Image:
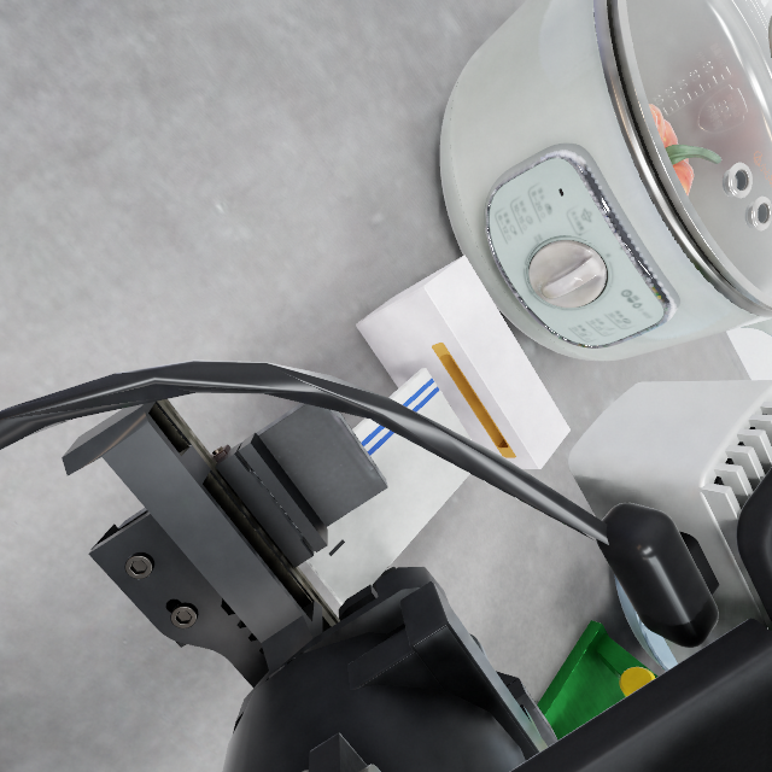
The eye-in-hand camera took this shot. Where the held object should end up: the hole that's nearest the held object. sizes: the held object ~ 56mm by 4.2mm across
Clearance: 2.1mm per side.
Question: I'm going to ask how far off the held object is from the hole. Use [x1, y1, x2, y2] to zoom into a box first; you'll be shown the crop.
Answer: [220, 270, 560, 610]
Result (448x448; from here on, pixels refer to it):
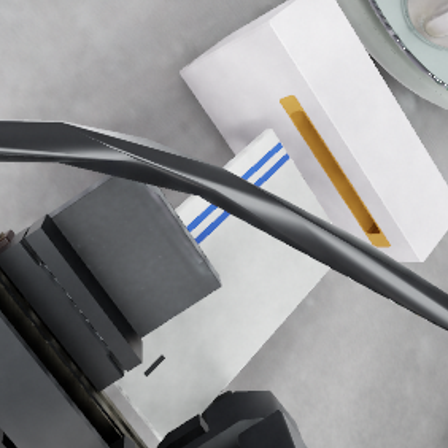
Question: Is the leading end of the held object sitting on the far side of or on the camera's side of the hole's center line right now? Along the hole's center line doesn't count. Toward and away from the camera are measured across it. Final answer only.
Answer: camera's side
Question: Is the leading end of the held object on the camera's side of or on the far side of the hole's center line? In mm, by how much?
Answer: 6.0 mm to the camera's side
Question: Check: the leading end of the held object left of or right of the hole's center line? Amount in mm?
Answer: 3.4 mm left
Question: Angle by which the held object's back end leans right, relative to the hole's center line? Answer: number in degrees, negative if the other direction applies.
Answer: 0
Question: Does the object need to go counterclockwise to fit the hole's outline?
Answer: Yes
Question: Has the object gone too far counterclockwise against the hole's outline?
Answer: No
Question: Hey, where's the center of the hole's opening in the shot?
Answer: [335, 174]
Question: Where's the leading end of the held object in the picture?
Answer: [308, 189]
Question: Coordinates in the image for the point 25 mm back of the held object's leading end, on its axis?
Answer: [265, 232]
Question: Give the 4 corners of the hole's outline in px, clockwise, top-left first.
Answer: [288, 113], [302, 109], [382, 233], [367, 234]
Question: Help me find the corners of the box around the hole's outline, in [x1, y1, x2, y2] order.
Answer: [288, 109, 382, 234]
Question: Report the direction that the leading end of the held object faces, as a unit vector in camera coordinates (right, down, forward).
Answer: [0.67, -0.58, 0.47]
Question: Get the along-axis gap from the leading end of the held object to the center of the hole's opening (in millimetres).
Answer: 17.8
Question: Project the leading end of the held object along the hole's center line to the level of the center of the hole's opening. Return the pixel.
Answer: [335, 161]
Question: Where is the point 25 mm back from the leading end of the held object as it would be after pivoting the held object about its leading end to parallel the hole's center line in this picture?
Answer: [266, 232]
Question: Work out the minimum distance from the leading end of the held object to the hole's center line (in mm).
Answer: 6.9
